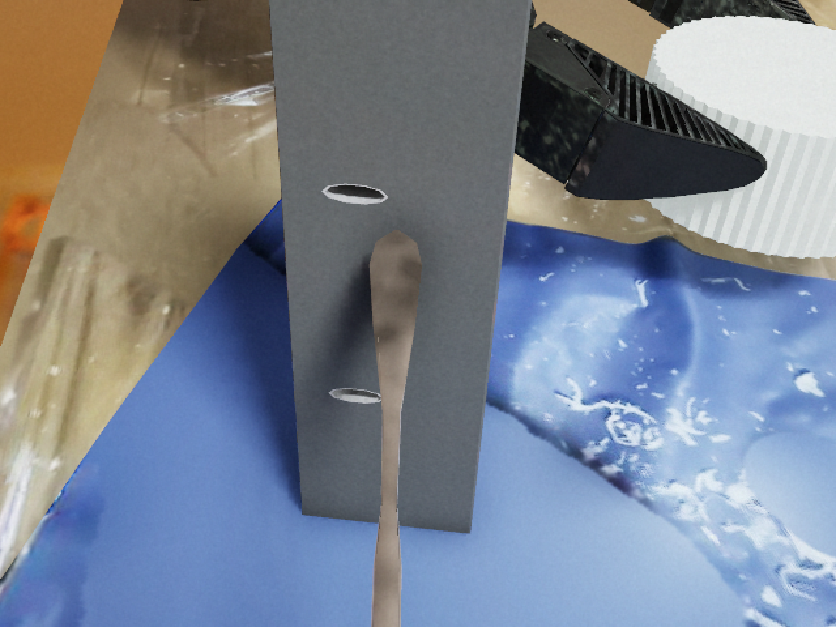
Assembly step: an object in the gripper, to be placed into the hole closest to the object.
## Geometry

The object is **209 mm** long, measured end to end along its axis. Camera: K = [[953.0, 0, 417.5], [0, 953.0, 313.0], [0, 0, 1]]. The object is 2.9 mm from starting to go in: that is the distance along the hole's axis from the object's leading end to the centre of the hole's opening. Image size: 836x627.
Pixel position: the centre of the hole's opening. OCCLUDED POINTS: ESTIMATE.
[355, 194]
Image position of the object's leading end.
[396, 231]
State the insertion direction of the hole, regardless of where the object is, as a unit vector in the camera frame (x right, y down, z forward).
[0.11, -0.63, 0.77]
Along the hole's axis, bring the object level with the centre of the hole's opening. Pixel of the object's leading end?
[398, 222]
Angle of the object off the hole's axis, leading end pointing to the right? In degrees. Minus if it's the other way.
-8
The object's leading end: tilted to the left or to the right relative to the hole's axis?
left
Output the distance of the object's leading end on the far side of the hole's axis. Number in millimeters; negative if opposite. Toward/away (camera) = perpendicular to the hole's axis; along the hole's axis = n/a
+3.7
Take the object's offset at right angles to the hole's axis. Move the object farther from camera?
No
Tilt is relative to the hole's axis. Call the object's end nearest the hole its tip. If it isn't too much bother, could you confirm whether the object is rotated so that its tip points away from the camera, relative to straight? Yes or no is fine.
No
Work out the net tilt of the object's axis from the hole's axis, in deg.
10°
